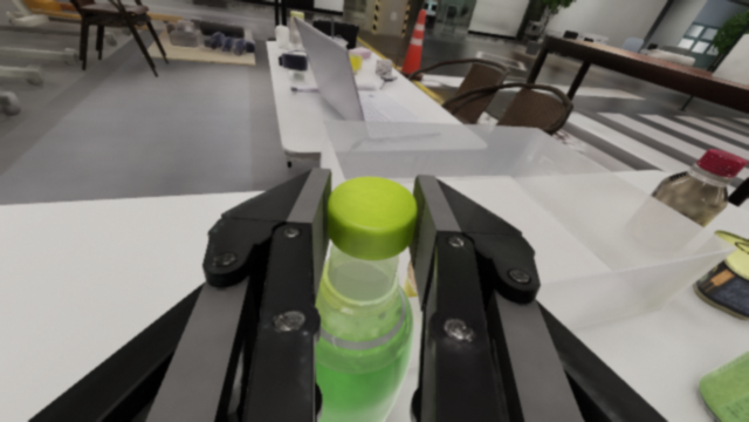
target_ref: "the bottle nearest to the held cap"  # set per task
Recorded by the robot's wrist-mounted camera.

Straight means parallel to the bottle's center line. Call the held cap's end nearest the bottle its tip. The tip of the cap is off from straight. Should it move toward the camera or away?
toward
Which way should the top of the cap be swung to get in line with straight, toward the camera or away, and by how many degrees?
Away from the camera, 3°
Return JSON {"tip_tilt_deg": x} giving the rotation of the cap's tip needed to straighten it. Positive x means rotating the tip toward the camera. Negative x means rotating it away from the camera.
{"tip_tilt_deg": 3}
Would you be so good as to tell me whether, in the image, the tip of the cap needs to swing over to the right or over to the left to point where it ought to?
It needs to swing 4° over to the left.
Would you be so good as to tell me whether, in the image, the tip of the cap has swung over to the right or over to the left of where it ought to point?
It has swung 4° over to the right.
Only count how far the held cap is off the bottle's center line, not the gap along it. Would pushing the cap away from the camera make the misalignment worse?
Yes
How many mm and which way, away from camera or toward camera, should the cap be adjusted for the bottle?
2 mm toward the camera.
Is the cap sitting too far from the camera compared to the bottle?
Yes
